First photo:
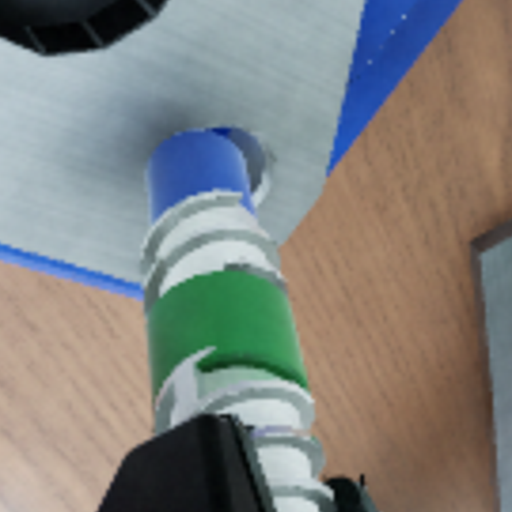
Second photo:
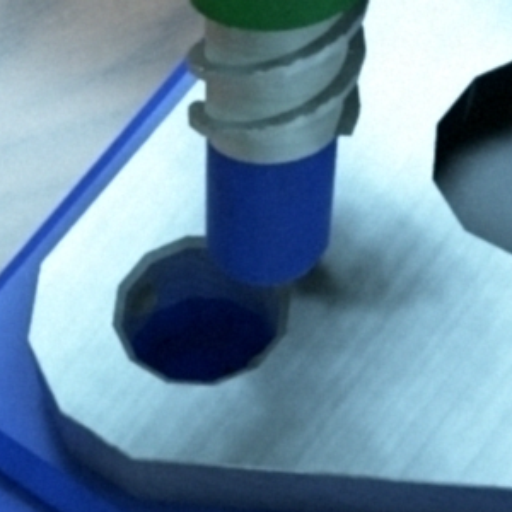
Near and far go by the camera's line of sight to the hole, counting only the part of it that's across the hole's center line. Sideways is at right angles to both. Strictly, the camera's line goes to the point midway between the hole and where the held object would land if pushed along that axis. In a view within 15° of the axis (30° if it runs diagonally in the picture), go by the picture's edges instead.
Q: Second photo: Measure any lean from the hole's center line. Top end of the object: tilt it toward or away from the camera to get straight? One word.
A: toward
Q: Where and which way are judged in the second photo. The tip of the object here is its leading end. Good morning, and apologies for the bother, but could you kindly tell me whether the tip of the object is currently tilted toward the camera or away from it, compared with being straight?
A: Toward
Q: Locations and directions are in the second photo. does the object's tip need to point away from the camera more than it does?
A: yes
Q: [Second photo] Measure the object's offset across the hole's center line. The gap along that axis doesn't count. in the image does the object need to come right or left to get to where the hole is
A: left
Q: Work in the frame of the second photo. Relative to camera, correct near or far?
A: Near
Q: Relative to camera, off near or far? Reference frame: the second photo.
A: Far
